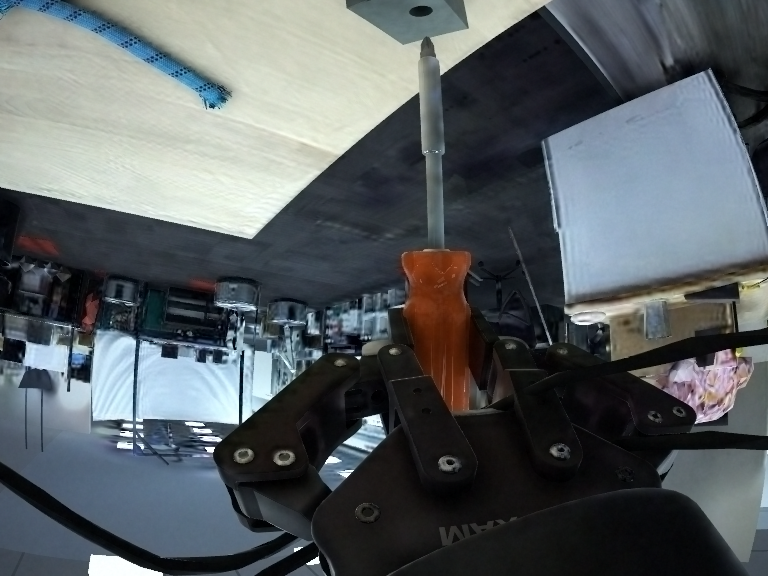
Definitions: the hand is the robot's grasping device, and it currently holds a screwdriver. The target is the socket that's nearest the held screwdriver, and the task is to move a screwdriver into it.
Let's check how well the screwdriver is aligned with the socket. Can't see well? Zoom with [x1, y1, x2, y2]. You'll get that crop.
[350, 0, 480, 130]
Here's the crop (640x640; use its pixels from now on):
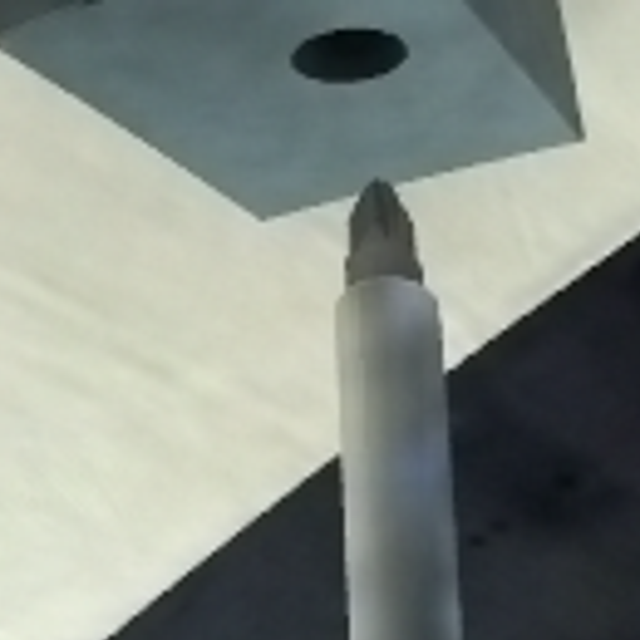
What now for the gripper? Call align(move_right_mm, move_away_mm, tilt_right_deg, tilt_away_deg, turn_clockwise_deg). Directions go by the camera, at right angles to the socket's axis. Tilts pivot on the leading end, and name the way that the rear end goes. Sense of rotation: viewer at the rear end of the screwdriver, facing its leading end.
align(-0.9, 5.5, 3, 8, 0)
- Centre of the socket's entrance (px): [349, 56]
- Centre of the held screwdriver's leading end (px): [378, 185]
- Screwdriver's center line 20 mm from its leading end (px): [390, 354]
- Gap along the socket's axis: 19.0 mm
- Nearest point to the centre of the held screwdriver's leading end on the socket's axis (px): [372, 209]
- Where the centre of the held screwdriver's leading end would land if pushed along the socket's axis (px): [354, 30]
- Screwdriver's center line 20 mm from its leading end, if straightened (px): [402, 365]
